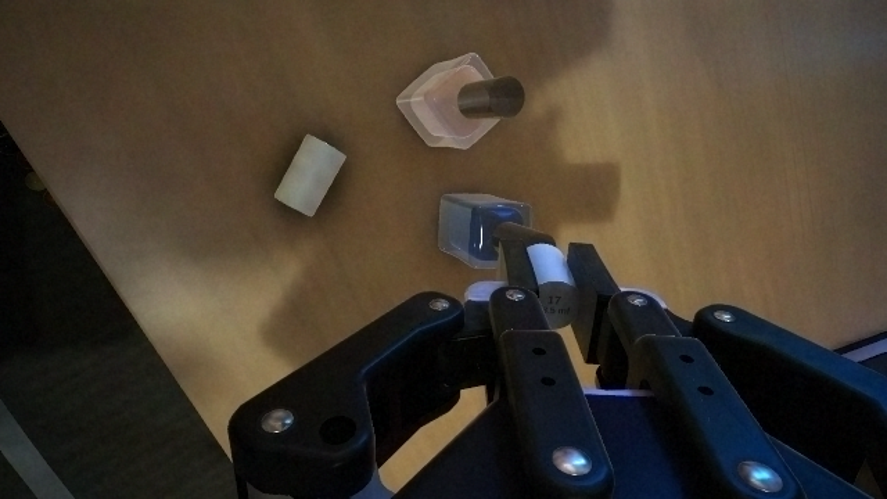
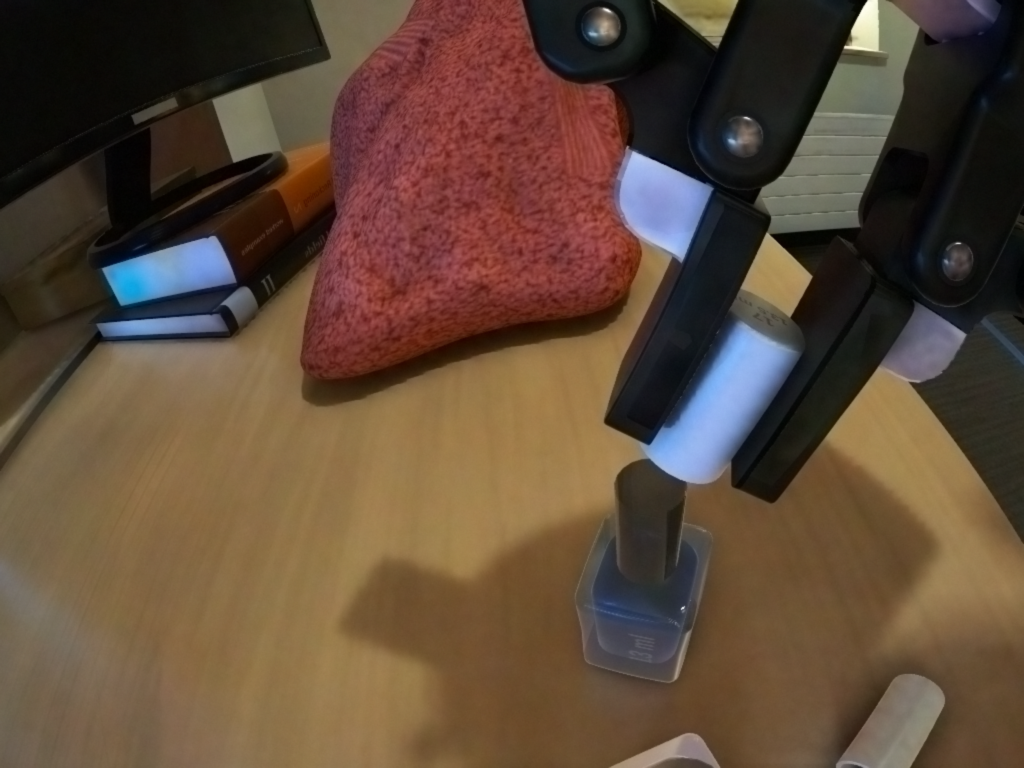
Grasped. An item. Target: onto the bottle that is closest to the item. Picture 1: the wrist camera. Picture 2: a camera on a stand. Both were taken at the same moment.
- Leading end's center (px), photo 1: (540, 266)
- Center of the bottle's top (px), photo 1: (540, 251)
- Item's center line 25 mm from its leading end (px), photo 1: (552, 302)
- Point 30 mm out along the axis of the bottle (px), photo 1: (595, 271)
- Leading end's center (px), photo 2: (680, 446)
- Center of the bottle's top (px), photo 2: (650, 485)
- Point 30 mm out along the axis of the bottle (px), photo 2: (651, 347)
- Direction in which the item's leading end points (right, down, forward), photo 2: [-0.28, 0.76, 0.58]
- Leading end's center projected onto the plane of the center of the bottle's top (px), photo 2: (678, 473)
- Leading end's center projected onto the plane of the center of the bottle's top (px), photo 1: (529, 262)
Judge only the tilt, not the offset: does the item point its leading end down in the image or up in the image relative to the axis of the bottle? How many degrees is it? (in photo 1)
Up, 19°
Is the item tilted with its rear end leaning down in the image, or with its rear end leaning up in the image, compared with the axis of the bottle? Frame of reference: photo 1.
Down
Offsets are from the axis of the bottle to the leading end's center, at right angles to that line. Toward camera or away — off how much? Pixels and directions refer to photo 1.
2.7 mm toward the camera.
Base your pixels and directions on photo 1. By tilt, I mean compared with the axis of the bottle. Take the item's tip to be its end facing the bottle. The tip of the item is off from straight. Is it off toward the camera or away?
away
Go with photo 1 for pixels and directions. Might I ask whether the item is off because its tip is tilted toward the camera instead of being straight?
No
